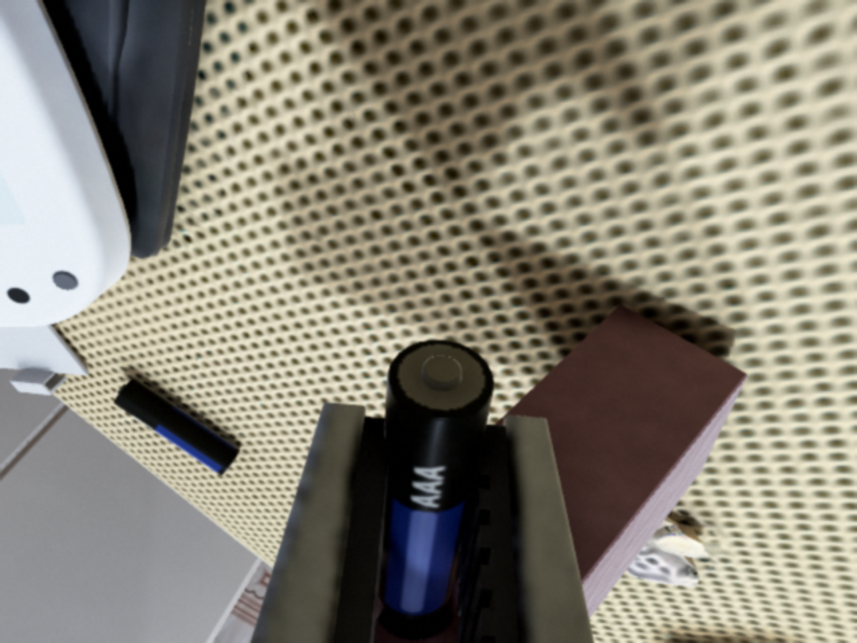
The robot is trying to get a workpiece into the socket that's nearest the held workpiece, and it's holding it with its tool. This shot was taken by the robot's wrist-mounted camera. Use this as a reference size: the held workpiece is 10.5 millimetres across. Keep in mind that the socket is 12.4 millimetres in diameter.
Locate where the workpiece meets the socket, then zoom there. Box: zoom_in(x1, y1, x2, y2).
zoom_in(250, 293, 600, 643)
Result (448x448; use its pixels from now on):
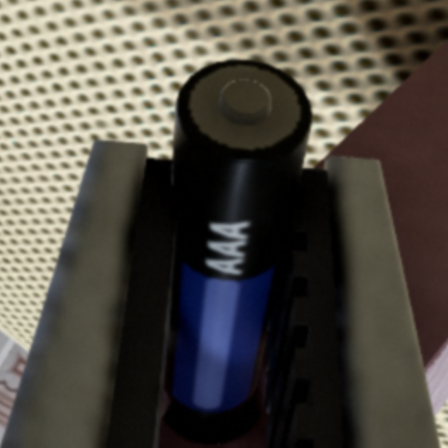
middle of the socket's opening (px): (211, 386)
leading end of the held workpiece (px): (209, 373)
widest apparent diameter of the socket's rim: 114 px
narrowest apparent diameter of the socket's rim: 110 px
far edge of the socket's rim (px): (210, 333)
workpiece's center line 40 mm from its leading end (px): (241, 133)
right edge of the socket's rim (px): (268, 385)
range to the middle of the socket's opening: 11.1 cm
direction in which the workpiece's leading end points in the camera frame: [-0.08, 0.72, 0.69]
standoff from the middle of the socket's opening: 2.9 mm
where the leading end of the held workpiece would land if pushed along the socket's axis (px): (209, 385)
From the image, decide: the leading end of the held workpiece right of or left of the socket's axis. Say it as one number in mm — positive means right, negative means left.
-0.2
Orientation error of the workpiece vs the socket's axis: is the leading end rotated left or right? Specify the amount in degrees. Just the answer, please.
left, 4 degrees
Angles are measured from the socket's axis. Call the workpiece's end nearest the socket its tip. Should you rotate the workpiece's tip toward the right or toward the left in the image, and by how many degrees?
Toward the right, 4°
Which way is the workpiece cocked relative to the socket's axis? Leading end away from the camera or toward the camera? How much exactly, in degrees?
toward, 1 degree
